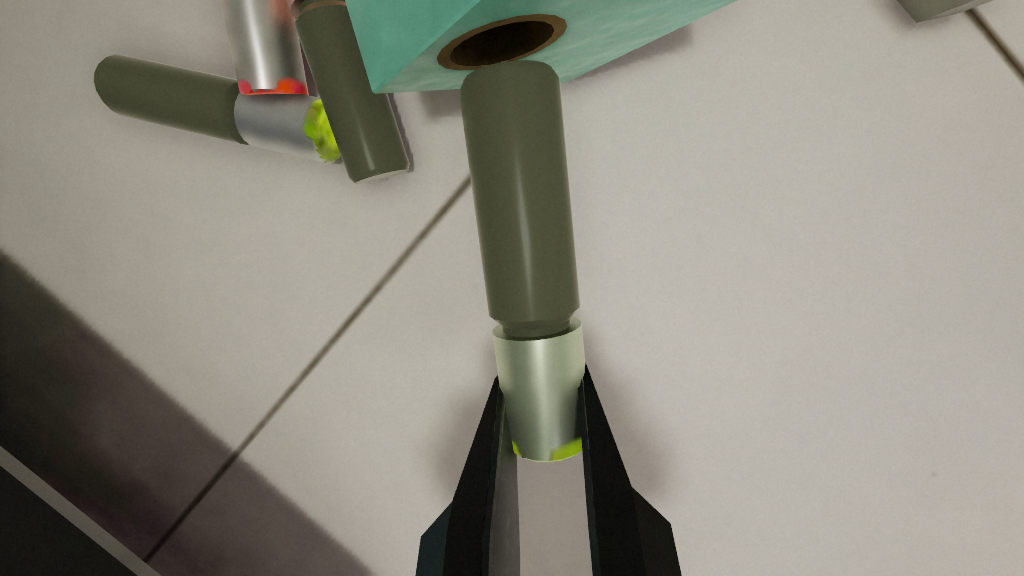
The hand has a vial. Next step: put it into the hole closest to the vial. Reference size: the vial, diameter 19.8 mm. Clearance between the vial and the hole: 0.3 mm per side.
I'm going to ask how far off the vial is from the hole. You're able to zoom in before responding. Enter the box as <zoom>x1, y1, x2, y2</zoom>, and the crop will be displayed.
<zoom>250, 10, 790, 550</zoom>
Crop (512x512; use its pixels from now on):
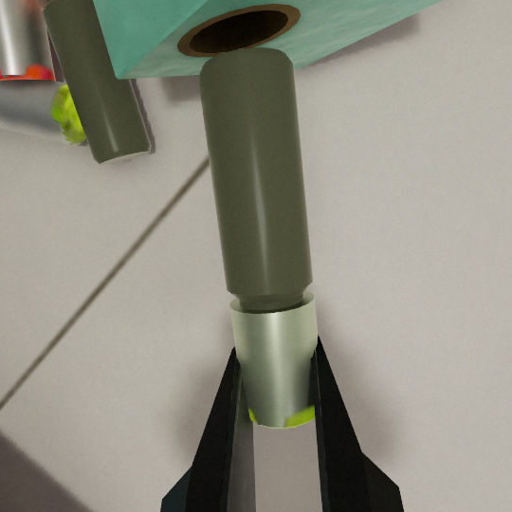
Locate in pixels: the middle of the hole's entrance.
(238, 34)
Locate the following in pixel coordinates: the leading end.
(244, 63)
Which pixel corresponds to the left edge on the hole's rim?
(189, 47)
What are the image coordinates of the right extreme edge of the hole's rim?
(288, 19)
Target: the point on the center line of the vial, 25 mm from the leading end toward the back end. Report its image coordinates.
(258, 186)
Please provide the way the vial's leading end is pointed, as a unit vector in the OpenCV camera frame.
[-0.12, -0.98, -0.18]
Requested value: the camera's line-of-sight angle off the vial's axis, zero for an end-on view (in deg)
73
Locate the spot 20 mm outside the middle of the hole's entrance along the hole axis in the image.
(260, 134)
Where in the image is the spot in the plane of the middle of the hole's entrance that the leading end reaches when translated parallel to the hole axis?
(238, 33)
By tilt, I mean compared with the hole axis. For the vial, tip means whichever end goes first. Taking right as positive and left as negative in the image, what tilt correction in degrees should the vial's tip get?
-6°
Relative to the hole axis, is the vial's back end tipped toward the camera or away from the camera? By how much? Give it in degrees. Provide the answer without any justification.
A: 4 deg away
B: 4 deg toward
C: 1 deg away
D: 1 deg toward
B
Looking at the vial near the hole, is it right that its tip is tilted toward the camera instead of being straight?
No
